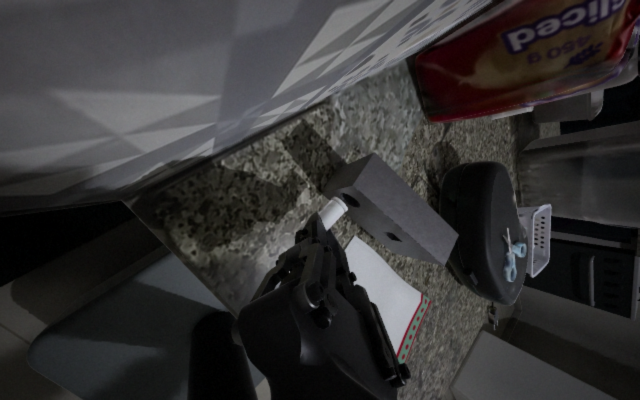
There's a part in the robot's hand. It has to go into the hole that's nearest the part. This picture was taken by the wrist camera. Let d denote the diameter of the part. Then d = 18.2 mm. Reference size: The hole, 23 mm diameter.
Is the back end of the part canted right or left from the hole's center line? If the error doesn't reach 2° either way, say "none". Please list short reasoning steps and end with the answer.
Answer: Leading end at (340, 202)
20 mm back along its center line: (326, 218)
If it were straight, that would be at (329, 220)
The difference has a component of 3.7 px left
At about 1.09 px/mm, that's 3.7 / 1.09 = 3.4 mm
Its back end leans asin(3.4 / 20) = 10° that way, so its leading end points right
Answer: left
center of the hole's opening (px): (349, 200)
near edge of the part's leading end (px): (341, 200)
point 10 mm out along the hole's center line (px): (344, 208)
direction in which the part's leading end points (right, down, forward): [0.69, -0.70, 0.20]
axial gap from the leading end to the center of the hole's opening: 7.8 mm
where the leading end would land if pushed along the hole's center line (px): (345, 196)
